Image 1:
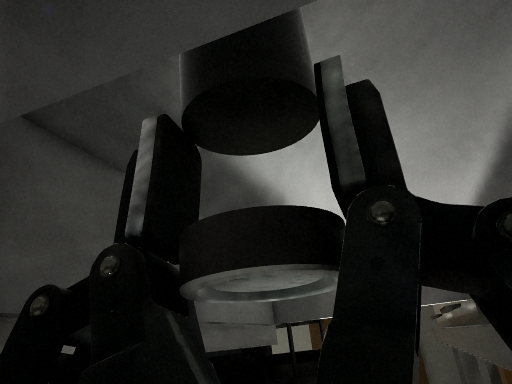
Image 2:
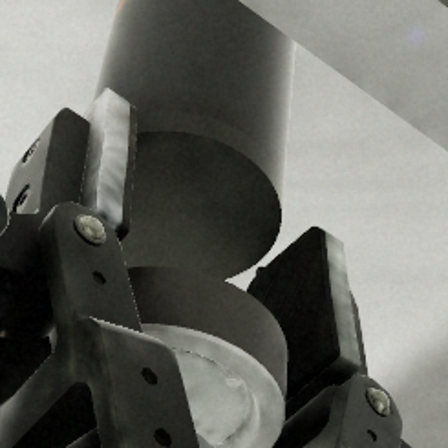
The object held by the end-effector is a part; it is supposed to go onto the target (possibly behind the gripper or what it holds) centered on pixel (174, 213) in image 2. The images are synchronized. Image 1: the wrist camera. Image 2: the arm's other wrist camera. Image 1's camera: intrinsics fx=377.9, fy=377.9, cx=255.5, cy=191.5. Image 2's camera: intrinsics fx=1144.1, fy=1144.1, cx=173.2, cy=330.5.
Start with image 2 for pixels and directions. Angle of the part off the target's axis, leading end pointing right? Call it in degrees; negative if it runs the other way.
-1
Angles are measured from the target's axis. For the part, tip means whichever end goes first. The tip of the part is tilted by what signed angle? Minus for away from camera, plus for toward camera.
-2°
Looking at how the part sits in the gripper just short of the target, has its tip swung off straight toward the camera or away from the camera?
Its tip has swung 2° away from the camera.
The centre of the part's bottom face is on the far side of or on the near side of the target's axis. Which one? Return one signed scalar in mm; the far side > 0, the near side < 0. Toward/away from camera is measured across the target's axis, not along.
-2.6
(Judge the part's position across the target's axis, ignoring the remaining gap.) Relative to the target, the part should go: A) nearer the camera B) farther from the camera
B
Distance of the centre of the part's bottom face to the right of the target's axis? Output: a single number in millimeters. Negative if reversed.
2.1
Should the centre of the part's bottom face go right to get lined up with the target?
No
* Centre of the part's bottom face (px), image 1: [262, 236]
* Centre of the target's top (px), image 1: [251, 122]
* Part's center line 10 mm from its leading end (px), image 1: [266, 276]
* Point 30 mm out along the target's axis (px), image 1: [263, 220]
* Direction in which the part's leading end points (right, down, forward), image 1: [-0.08, -0.91, 0.41]
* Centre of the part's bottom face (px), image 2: [166, 351]
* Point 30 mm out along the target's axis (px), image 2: [156, 336]
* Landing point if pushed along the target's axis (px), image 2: [187, 205]
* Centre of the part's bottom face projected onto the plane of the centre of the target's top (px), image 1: [249, 116]
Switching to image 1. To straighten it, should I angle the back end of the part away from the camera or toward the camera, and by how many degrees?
Away from the camera, 2 degrees
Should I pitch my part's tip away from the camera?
No.
